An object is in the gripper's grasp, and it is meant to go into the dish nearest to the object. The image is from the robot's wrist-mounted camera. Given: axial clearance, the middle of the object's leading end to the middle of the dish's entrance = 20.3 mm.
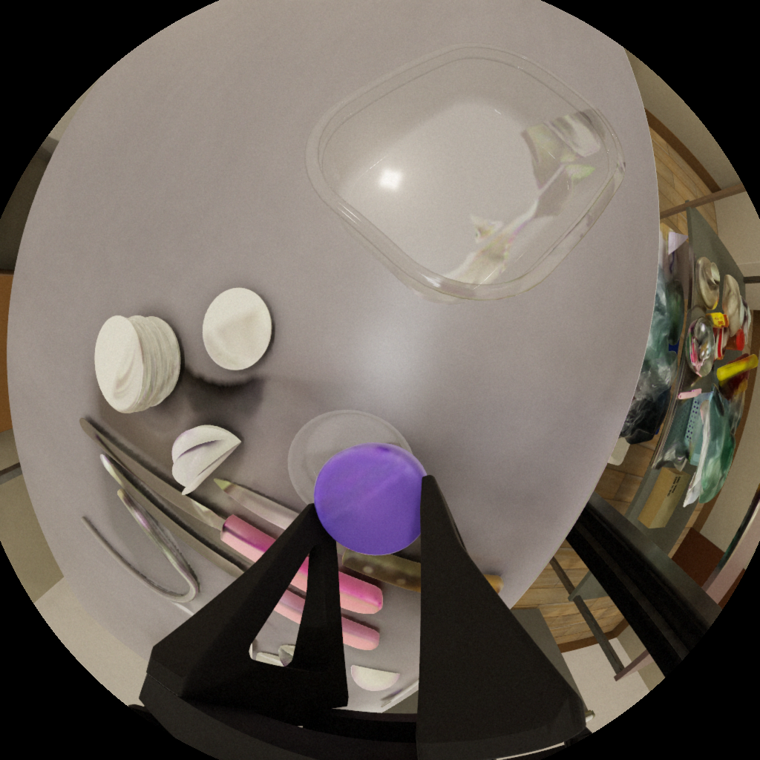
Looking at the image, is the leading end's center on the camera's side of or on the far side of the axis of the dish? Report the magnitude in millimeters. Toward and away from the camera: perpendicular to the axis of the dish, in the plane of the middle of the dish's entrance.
5.8 mm to the camera's side
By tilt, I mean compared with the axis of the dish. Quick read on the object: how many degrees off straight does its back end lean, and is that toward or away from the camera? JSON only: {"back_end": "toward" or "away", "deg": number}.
{"back_end": "toward", "deg": 11}
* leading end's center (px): (381, 489)
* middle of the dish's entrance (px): (350, 472)
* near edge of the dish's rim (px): (359, 414)
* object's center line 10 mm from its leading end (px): (374, 497)
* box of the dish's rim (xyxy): [291, 413, 411, 521]
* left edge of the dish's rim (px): (291, 459)
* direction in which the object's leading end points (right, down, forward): [0.26, 0.08, 0.96]
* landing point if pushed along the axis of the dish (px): (382, 466)
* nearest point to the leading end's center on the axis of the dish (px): (343, 495)
